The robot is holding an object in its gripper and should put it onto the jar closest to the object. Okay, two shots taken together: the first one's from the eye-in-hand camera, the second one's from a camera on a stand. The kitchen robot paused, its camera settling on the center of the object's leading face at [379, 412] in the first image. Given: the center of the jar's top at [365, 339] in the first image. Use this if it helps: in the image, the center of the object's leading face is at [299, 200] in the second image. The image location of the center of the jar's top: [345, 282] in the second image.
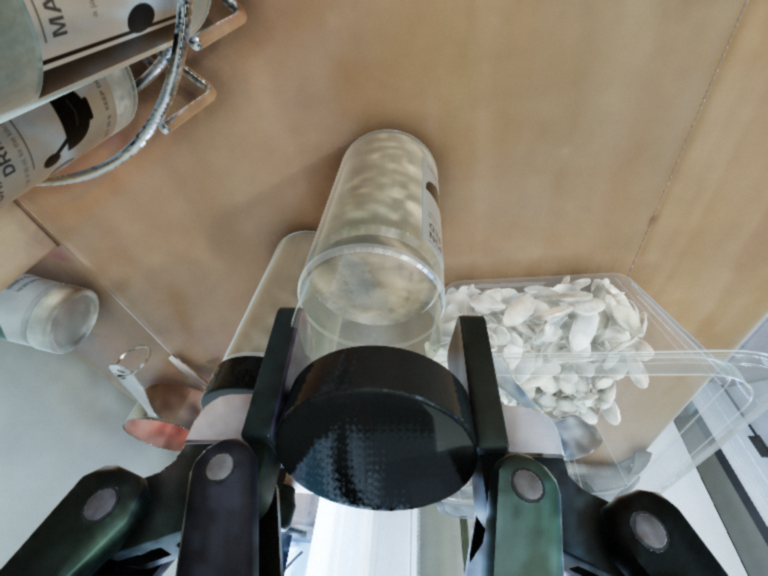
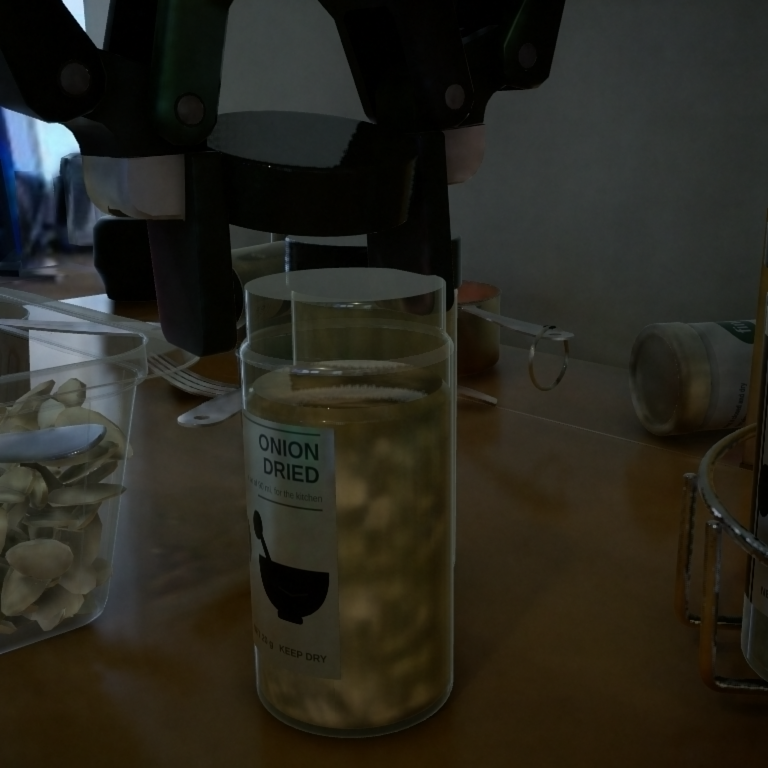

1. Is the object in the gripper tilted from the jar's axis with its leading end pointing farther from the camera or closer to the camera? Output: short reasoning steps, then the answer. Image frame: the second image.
If it were straight, the object would be seen about 85° from end-on
It's seen about 73° from end-on
Its rear end leans 85 - 73 = 12° closer to the camera, so its leading end points farther from the camera
Answer: Farther
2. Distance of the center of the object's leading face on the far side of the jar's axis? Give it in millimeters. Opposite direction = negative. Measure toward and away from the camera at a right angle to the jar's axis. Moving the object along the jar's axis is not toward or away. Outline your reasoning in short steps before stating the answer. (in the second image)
The second image: leading end at [299, 200], jar at [345, 282]
The first image: leading end at [379, 412], jar at [365, 339]
Let g be the gap along the axis, d the offset away from the second image's camera, and s the offset to the right in the second image
s ≈ -8.6 mm
In the second image it looks 16.2 mm out along the axis: 0.99 g + 0.16 d = 16.2
In the first image it looks 17.3 mm out along the axis: 0.81 g + 0.54 d - 0.24 s = 17.3
Solving: g = 15.6 mm, d = 4.8 mm
Answer: 4.8
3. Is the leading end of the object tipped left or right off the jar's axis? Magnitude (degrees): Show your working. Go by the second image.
Leading end at [299, 200]
10 mm back along its center line: [302, 149]
If it were straight, that would be at [298, 147]
The difference has a component of 4.8 px right
At about 5.21 px/mm, that's 4.8 / 5.21 = 0.9 mm
Its rear end leans asin(0.9 / 10) = 5° that way, so its leading end points left
Answer: Left, 5°
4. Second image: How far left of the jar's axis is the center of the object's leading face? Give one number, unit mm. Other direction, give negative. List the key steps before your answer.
Leading end at [299, 200], jar at [345, 282]
Gap along the axis ≈ 15.6 mm
Pushed straight on, it lands at [301, 279]
Its miss has a component of 43.6 px left
Scale that way ≈ 5.08 px/mm
Offset = 43.6 / 5.08 = 8.6 mm
Answer: 8.6
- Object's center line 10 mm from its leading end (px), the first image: [375, 450]
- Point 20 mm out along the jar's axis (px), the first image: [354, 412]
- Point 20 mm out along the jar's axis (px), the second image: [343, 178]
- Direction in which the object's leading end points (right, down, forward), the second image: [-0.10, 0.90, 0.43]
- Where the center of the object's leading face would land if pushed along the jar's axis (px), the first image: [384, 359]
